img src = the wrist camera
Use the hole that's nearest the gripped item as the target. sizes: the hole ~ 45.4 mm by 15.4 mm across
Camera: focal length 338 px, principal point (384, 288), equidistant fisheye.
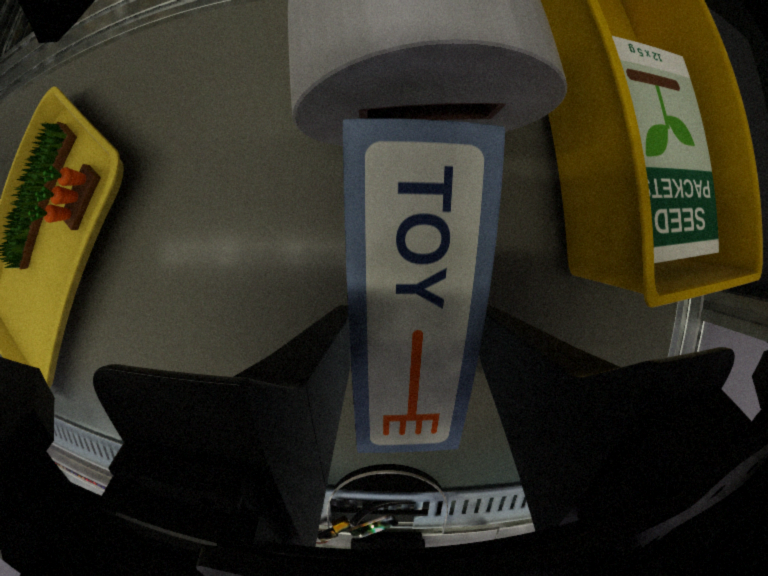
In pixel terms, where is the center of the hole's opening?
(431, 112)
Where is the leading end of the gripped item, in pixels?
(423, 120)
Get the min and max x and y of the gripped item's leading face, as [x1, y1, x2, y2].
[342, 118, 506, 127]
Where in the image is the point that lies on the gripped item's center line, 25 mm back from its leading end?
(421, 210)
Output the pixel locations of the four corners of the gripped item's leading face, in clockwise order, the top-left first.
(342, 118), (506, 126), (491, 127), (346, 121)
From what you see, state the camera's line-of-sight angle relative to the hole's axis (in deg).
70
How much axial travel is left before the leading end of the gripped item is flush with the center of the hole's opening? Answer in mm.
12.8 mm
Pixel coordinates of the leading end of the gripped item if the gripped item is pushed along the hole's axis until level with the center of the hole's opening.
(417, 79)
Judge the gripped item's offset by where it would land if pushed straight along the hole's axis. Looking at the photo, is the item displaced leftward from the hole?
Yes
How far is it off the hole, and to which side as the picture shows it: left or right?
2.7 mm to the left
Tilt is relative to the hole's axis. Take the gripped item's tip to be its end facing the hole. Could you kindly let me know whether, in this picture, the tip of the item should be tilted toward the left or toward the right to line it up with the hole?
The tip should be tilted toward the left.
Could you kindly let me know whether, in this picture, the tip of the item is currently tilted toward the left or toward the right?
The tip is tilted toward the right.
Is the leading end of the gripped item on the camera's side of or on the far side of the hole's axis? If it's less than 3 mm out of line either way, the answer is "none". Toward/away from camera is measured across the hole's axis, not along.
camera's side
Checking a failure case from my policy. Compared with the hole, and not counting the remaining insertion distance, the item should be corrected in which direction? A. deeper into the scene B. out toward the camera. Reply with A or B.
A
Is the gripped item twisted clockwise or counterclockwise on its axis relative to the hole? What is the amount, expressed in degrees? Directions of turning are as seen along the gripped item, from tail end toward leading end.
1 degree counterclockwise
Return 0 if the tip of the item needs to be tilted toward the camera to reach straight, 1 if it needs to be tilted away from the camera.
1
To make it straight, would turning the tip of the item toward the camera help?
No
